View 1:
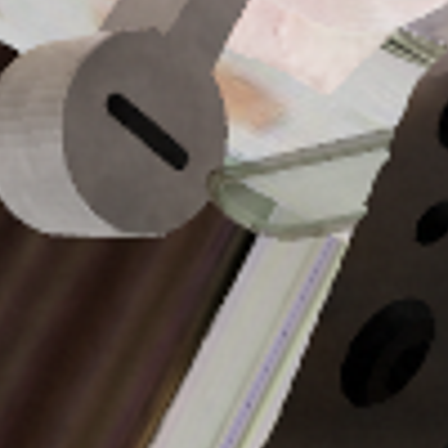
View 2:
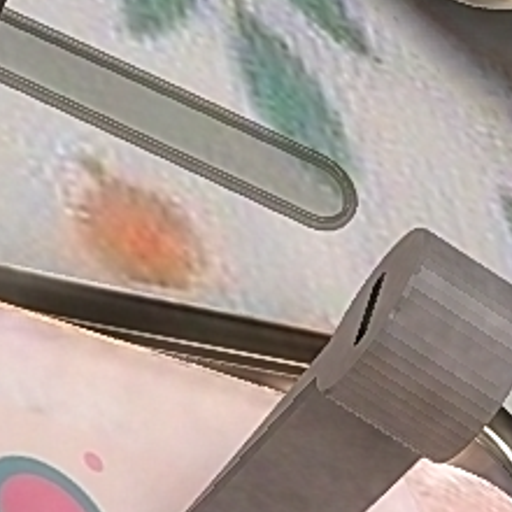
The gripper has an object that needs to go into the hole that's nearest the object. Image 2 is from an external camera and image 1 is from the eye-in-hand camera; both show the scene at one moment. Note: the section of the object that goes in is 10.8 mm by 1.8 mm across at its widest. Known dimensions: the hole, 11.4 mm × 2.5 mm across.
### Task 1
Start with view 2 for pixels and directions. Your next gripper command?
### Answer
Swing the object's tail end 8° up in the image, pivoting on its leading end. Move the object 8.1 mm down in the image and 4.2 mm closer to the camera. Then guide it straight in.
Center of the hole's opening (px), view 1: (148, 131)
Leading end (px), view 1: (227, 211)
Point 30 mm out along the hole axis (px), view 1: (365, 118)
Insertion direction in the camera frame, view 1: [-0.76, -0.03, 0.65]
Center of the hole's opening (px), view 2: (369, 308)
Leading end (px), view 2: (355, 208)
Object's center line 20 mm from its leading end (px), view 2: (185, 132)
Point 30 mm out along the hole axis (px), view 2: (128, 155)
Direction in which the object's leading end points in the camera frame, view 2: [0.90, 0.37, 0.21]
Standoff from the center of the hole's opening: 6.3 mm
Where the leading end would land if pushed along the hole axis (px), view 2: (404, 240)
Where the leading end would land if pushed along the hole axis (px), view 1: (187, 210)
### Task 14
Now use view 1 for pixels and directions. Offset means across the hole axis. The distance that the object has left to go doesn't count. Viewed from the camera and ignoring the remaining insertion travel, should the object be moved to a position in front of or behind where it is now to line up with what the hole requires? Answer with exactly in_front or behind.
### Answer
in_front
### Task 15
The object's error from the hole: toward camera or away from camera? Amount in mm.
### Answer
Away from camera, 4.6 mm.
